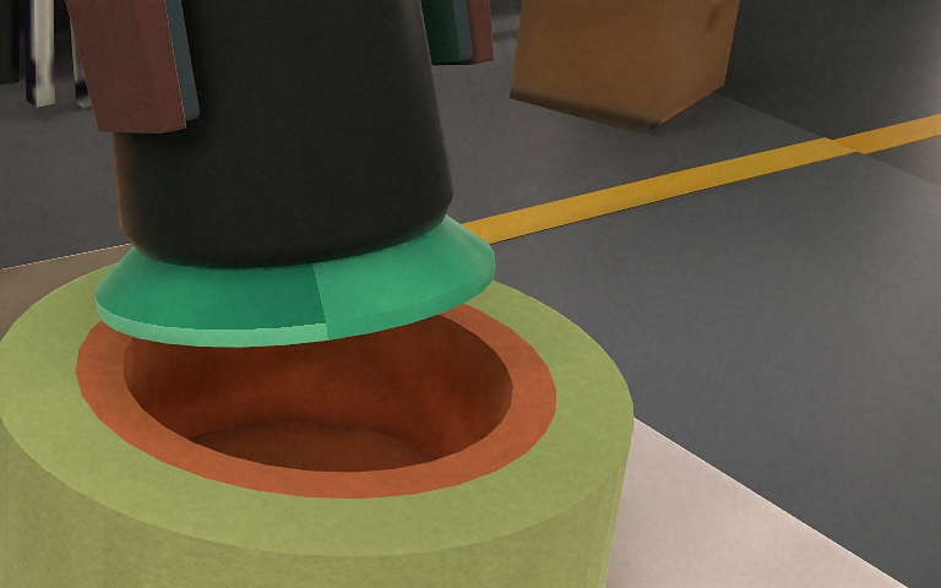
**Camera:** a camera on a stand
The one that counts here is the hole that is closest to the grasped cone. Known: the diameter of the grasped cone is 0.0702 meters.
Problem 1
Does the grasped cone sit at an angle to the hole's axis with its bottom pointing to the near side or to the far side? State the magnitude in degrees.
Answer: 9.6° to the near side
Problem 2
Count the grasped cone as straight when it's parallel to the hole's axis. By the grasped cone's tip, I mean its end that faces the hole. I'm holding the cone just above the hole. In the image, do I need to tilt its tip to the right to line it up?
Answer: No
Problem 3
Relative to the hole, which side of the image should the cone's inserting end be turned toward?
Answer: Left
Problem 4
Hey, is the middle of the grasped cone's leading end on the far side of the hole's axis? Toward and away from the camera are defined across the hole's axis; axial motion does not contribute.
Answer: No
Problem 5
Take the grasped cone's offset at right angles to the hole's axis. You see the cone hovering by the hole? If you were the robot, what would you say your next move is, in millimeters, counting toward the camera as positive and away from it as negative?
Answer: -1 mm
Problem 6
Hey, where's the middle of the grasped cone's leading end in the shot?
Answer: (298,284)
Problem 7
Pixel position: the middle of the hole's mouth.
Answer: (320,369)
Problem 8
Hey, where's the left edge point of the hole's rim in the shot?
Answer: (123,354)
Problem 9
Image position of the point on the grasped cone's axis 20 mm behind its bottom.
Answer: (286,174)
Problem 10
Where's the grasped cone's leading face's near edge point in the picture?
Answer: (284,346)
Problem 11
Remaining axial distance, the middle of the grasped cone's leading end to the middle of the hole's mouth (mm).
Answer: 17 mm
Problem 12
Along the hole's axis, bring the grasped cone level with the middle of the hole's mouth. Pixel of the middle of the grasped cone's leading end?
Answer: (291,370)
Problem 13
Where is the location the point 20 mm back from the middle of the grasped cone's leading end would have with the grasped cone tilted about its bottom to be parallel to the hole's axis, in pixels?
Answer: (306,180)
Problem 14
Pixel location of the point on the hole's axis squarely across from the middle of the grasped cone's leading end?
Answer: (327,283)
